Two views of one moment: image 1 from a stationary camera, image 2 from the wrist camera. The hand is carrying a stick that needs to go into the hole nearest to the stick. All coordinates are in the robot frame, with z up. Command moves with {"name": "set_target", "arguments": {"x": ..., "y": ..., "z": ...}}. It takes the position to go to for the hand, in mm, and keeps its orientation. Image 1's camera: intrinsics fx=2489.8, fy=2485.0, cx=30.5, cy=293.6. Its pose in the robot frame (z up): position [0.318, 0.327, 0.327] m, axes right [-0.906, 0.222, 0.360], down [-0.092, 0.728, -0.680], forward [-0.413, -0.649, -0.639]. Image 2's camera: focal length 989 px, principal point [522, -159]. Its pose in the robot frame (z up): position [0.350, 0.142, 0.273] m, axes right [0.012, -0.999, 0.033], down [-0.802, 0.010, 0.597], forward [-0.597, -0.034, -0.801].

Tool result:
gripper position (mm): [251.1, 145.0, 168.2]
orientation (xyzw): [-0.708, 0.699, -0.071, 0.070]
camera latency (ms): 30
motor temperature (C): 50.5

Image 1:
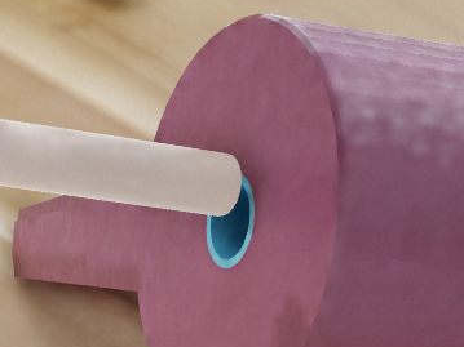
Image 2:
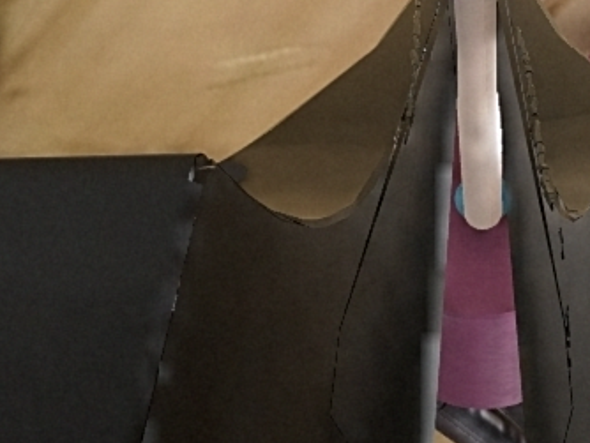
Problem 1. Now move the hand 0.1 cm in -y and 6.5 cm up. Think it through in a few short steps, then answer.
Now at [251.1, 145.0, 168.2]
Move by [0.0, -1.0, 65.0]
x: 251.1 + 0.0 = 251.1
y: 145.0 - 1.0 = 144.0
z: 168.2 + 65.0 = 233.2
So: {"name": "set_target", "arguments": {"x": 251.1, "y": 144.0, "z": 233.2}}

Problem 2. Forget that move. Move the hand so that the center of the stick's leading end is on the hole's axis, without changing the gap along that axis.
{"name": "set_target", "arguments": {"x": 251.1, "y": 145.0, "z": 163.1}}

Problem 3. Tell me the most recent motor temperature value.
50.5 C
